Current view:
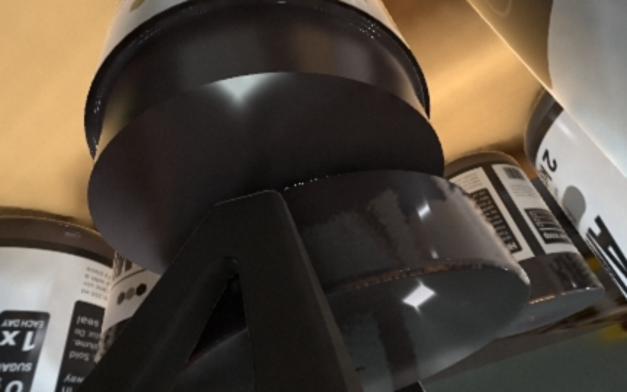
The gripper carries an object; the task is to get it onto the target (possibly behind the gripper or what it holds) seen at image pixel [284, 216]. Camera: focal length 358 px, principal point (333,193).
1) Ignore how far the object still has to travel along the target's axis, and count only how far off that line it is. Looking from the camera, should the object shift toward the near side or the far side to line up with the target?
Near side
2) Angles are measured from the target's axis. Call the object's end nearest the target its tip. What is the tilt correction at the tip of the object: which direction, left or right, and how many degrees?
Right, 4°
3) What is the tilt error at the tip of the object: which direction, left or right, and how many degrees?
Left, 4°
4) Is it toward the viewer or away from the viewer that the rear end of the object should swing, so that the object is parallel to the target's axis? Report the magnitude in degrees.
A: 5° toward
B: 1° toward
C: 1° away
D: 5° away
D
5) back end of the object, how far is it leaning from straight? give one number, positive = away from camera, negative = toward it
-5°
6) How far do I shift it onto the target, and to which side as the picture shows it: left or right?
10.0 mm to the left
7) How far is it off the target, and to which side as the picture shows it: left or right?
10.0 mm to the right
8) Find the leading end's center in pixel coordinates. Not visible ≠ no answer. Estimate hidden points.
(333,282)
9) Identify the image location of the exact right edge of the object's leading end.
(475,244)
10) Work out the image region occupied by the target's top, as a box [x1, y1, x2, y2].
[88, 71, 444, 287]
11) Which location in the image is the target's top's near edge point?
(245,74)
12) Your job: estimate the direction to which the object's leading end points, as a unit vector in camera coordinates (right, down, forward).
[-0.26, -0.72, 0.64]
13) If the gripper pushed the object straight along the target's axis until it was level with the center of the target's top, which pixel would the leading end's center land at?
(327,254)
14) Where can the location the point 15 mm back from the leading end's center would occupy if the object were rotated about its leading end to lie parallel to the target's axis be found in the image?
(345,334)
